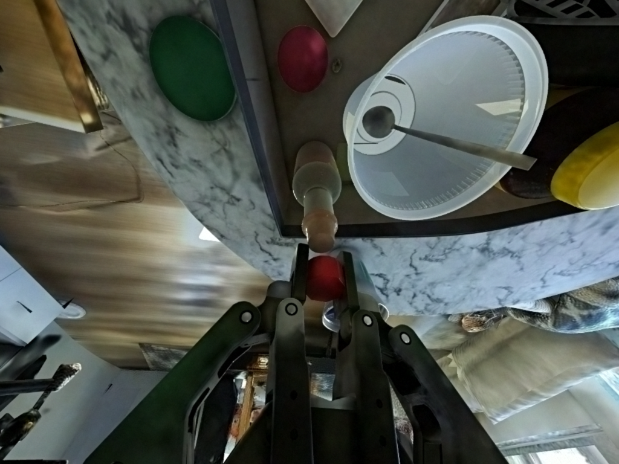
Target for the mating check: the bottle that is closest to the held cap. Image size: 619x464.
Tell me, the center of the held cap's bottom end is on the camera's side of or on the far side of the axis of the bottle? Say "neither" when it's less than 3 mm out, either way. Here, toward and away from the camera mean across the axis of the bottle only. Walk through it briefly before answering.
Leading end at (322, 269), bottle at (321, 243)
Gap along the axis ≈ 15.6 mm
Pushed straight on, it lands at (321, 252)
Its miss has a component of 8.4 px away from the camera
Scale that way ≈ 1.11 px/mm
Offset = 8.4 / 1.11 = 7.6 mm
Final answer: far side
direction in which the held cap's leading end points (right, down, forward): [0.00, -0.60, 0.80]
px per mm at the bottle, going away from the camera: 1.1
